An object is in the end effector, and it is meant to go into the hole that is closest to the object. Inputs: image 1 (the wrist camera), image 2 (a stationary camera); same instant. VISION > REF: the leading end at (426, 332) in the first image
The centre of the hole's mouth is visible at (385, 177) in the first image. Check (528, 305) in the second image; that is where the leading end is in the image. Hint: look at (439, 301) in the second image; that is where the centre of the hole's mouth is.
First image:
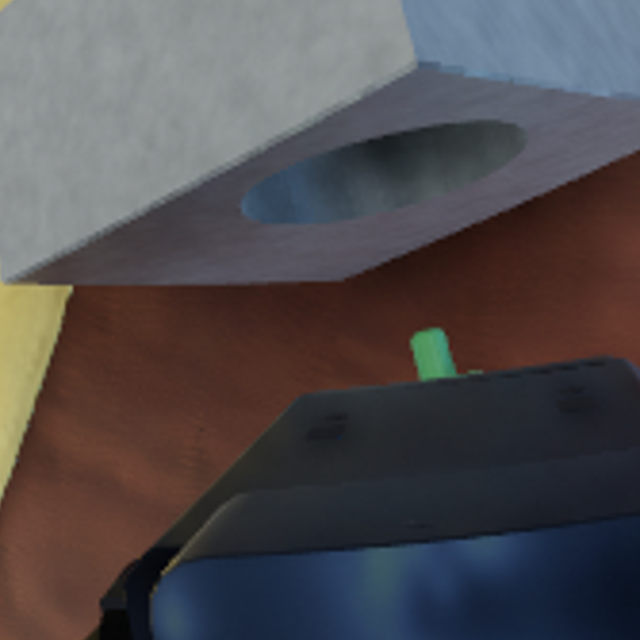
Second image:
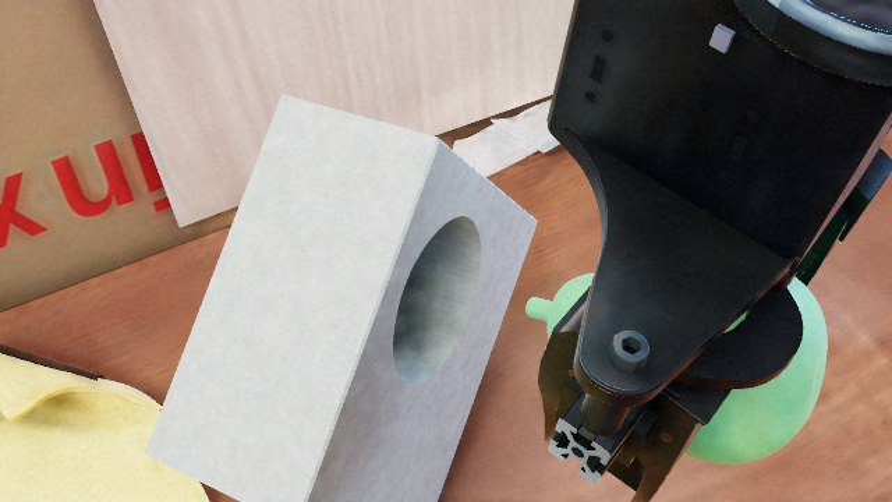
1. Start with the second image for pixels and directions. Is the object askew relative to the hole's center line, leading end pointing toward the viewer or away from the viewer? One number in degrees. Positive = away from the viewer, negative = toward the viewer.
5

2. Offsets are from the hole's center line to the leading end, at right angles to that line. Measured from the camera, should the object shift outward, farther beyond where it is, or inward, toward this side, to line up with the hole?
Outward

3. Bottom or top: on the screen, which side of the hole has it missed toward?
top

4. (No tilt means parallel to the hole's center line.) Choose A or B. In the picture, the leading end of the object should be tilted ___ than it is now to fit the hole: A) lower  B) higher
B
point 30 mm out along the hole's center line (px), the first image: (444, 391)
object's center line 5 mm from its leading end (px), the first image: (436, 369)
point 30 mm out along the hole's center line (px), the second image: (559, 343)
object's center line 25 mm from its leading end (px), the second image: (638, 334)
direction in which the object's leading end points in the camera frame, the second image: [-0.85, -0.21, 0.48]
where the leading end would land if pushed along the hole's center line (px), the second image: (436, 274)
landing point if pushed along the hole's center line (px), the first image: (380, 161)
